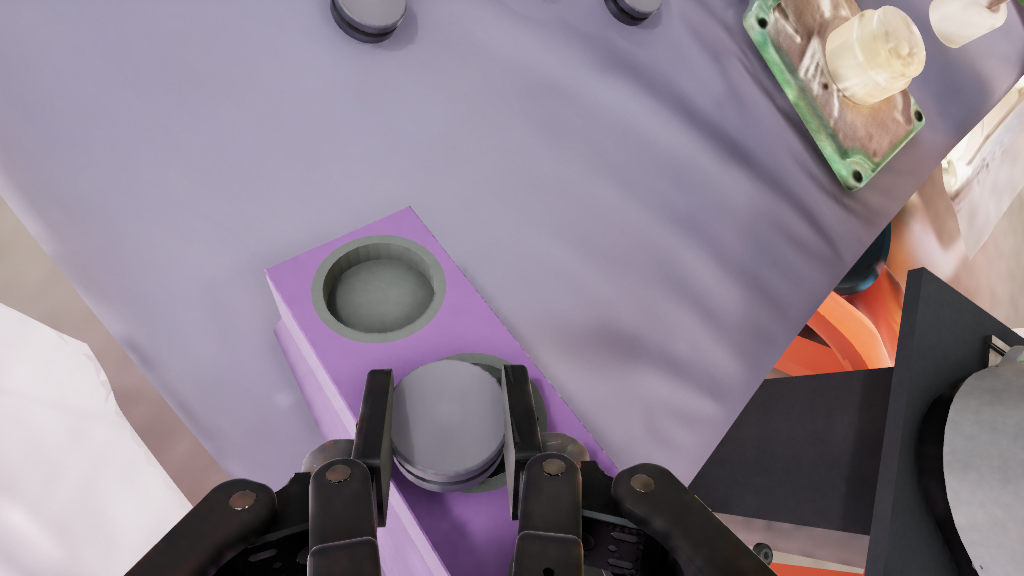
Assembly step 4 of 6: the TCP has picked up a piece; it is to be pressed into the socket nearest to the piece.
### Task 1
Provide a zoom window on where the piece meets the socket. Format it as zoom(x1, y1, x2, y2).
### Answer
zoom(290, 276, 590, 576)
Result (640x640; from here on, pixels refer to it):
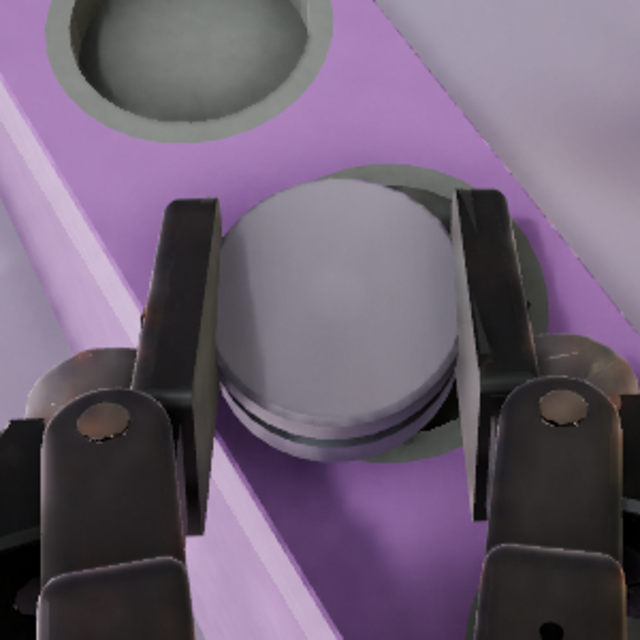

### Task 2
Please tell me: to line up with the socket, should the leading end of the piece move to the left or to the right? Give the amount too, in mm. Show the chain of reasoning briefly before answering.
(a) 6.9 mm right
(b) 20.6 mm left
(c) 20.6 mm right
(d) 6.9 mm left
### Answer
Leading end at (338, 342), socket at (389, 303)
Gap along the axis ≈ 2.0 mm
Pushed straight in, it lands at (338, 347)
Its miss has a component of 49.5 px to the left
Scale that way ≈ 7.21 px/mm
Offset = 49.5 / 7.21 = 6.9 mm
Answer: a

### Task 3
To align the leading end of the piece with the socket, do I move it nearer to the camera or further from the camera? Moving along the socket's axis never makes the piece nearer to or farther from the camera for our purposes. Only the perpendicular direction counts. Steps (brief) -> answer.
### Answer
Leading end at (338, 342), socket at (389, 303)
Gap along the axis ≈ 2.0 mm
Pushed straight in, it lands at (338, 347)
Its miss has a component of 46.1 px nearer to the camera
Scale that way ≈ 6.77 px/mm
Offset = 46.1 / 6.77 = 6.8 mm
Answer: further

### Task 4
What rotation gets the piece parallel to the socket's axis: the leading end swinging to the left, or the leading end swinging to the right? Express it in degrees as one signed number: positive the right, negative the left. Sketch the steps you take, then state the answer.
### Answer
Leading end at (338, 342)
10 mm back along its center line: (337, 311)
If it were straight, that would be at (338, 312)
The difference has a component of 1.0 px to the left
At about 7.69 px/mm, that's 1.0 / 7.69 = 0.1 mm
Its tail end leans asin(0.1 / 10) = 1° that way, so its leading end points to the right
Answer: -1

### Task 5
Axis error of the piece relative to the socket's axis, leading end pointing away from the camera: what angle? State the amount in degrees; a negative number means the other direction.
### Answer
0

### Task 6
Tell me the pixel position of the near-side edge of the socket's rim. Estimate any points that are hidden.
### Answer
(384, 435)

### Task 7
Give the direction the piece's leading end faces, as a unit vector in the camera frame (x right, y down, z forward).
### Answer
[-0.07, 0.58, 0.81]
